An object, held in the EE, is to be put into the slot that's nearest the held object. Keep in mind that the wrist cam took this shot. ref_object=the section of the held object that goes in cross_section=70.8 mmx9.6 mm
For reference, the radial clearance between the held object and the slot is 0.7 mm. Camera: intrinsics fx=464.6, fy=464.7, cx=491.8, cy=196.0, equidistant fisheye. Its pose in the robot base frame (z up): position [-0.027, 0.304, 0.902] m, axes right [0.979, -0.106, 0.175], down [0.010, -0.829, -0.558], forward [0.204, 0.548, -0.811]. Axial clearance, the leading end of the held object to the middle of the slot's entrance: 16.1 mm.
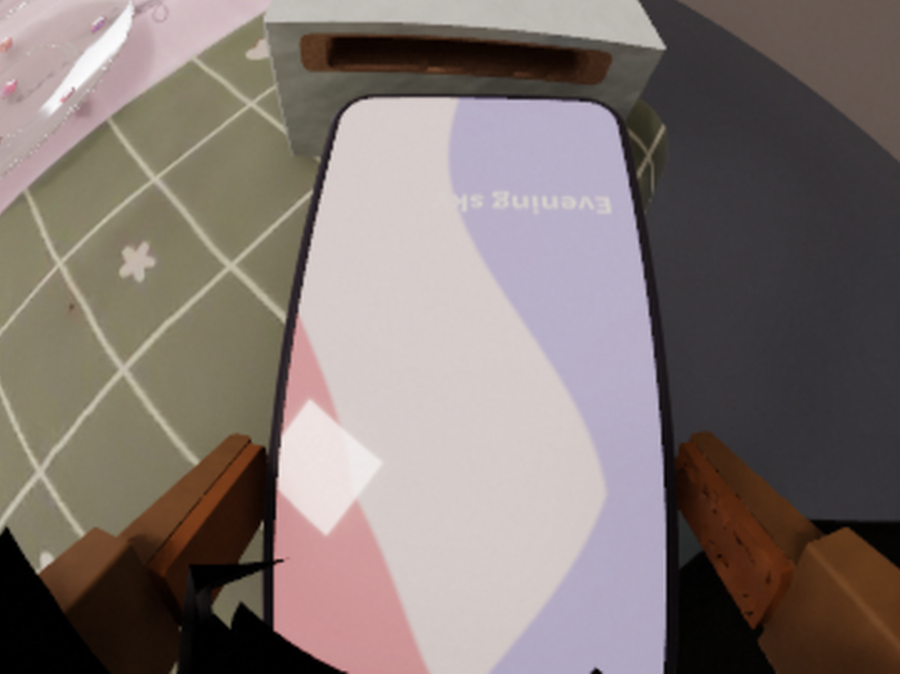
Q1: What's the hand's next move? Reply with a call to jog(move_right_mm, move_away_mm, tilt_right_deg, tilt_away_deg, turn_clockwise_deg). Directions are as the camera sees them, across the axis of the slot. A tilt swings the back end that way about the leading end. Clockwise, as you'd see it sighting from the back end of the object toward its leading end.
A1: jog(-3.4, -2.2, 6, -1, 9)

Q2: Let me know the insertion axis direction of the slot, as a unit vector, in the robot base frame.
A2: [0.00, 1.00, 0.00]

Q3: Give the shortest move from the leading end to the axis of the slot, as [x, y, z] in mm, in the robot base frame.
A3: [-3.8, 0.0, 1.4]

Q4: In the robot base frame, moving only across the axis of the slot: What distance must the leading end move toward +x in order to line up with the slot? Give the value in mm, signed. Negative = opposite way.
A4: -3.8

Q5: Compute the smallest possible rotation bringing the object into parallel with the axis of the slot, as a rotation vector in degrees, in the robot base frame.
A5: [-2, 0, 6]
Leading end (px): (479, 102)
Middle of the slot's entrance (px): (460, 57)
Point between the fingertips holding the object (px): (469, 486)
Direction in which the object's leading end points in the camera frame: [0.01, -0.84, 0.54]
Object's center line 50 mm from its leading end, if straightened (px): (503, 294)
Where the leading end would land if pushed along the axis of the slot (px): (473, 61)
